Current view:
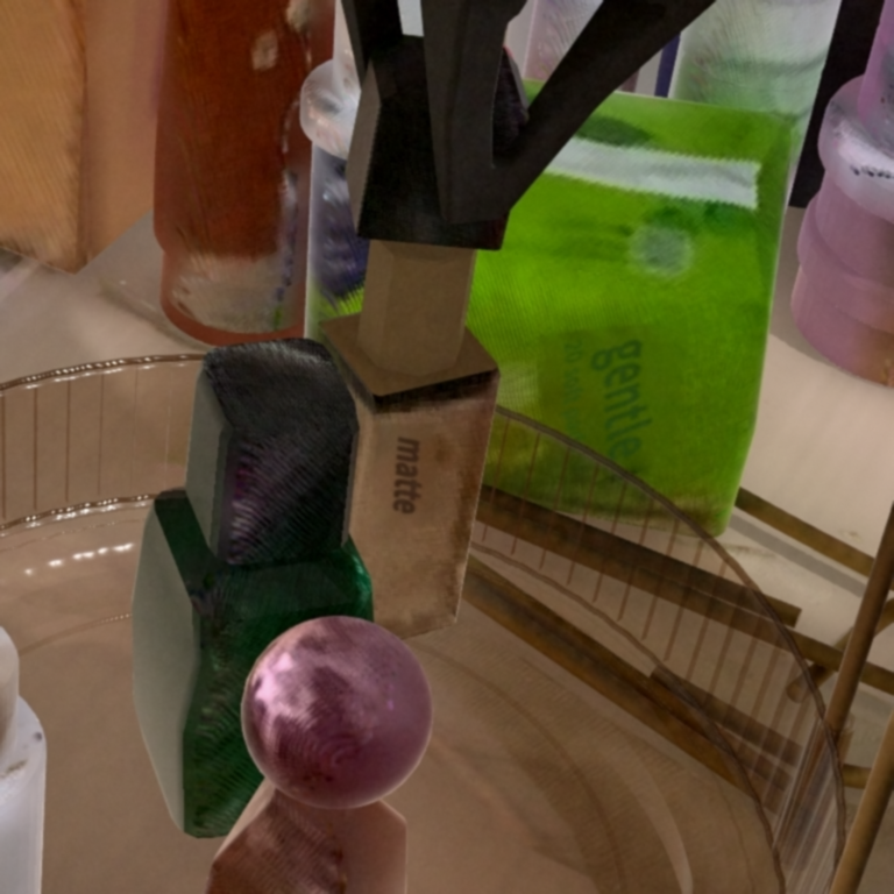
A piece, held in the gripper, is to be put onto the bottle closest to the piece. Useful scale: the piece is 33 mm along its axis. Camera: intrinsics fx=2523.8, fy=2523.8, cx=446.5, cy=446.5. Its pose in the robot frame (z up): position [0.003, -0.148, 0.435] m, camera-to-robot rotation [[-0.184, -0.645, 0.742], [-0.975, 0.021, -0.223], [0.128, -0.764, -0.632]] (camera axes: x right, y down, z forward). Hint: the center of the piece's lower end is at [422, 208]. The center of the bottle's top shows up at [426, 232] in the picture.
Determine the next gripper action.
Tilt the piece's upper end 3° to the left and 3° nearer to the camera, pivoting on its lower end. Shift the piece 0.002 m to the right. Then slide it straight on.
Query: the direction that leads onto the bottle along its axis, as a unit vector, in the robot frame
[0.00, 0.00, -1.00]
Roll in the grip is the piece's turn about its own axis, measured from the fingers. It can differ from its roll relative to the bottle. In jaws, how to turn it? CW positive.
-23°
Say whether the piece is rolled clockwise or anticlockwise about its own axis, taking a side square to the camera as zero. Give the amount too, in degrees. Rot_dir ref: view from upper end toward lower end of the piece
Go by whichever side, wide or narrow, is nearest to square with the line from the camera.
Anticlockwise, 13°
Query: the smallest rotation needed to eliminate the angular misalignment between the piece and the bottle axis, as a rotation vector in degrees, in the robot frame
[-4, -2, 0]
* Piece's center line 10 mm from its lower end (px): [431, 168]
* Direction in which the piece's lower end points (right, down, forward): [-0.19, 0.78, 0.59]
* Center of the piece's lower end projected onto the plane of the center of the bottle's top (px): [419, 229]
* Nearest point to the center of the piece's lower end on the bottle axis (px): [429, 212]
